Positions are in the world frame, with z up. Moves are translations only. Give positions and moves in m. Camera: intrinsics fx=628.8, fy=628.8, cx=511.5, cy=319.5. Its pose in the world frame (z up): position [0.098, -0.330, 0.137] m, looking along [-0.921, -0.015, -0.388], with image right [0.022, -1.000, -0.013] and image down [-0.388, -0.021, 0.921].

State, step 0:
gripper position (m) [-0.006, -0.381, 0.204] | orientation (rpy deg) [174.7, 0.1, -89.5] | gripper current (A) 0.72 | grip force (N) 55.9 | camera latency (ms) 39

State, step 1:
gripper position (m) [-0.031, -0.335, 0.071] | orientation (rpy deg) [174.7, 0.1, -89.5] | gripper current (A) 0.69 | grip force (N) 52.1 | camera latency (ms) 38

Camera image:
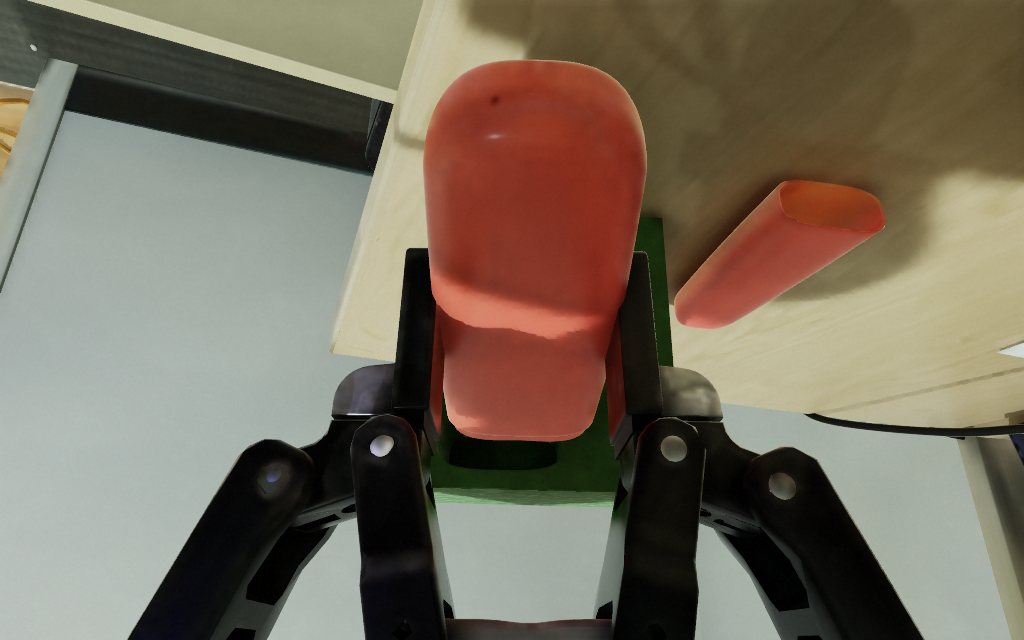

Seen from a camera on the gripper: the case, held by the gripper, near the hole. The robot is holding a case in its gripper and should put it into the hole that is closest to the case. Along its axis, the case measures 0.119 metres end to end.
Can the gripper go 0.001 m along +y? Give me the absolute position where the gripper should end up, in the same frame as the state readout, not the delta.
[-0.031, -0.334, 0.071]
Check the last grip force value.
52.1 N
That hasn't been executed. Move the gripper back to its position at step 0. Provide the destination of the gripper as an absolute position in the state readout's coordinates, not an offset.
[-0.006, -0.381, 0.204]
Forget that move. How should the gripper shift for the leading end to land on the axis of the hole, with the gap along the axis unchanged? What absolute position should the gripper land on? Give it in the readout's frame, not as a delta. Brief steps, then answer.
Now at [-0.031, -0.335, 0.071]
Move by [0.000, 0.007, 0.002]
x: -0.031 + 0.000 = -0.031
y: -0.335 + 0.007 = -0.328
z: 0.071 + 0.002 = 0.073
Answer: [-0.031, -0.328, 0.073]
